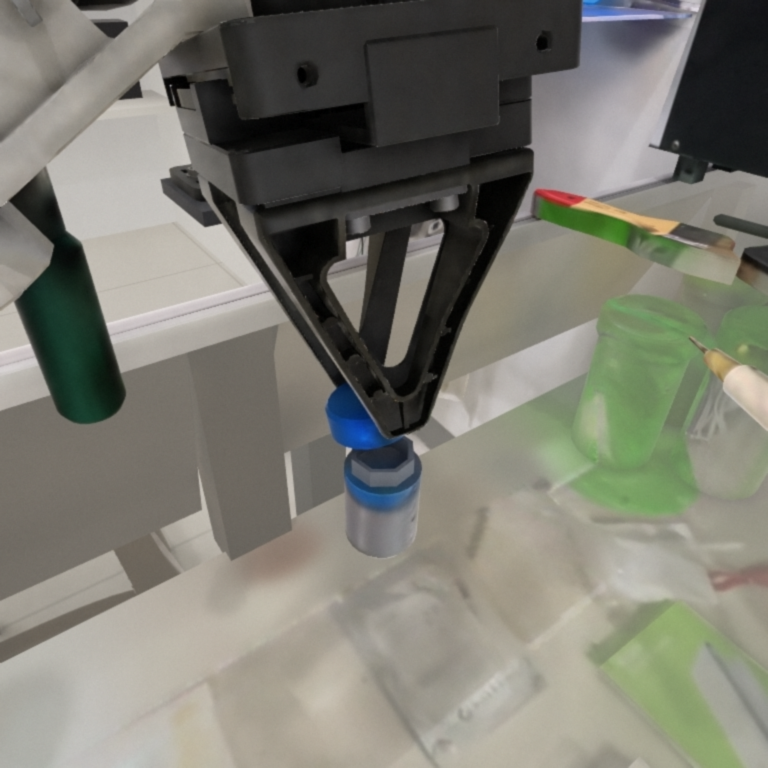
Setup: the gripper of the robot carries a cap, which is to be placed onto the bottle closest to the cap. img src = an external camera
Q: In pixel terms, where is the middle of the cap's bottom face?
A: (372, 423)
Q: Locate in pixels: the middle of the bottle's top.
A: (382, 449)
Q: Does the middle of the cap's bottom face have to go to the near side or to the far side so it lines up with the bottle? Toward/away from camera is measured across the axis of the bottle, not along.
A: near side
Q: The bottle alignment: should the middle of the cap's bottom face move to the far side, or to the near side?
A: near side
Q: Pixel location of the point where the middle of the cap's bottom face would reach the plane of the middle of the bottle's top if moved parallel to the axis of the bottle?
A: (371, 442)
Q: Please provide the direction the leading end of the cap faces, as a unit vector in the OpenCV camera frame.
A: [0.16, 0.84, 0.51]
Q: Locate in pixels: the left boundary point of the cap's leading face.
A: (330, 428)
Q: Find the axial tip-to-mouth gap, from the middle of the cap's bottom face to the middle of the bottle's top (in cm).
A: 0.81
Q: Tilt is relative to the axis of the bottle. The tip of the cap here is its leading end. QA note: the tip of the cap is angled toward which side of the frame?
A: Right
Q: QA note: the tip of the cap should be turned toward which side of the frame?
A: Left
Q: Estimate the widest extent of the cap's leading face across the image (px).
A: 84
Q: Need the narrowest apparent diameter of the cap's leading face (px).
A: 48
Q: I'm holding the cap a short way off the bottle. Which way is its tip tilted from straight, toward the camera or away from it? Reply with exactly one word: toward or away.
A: toward
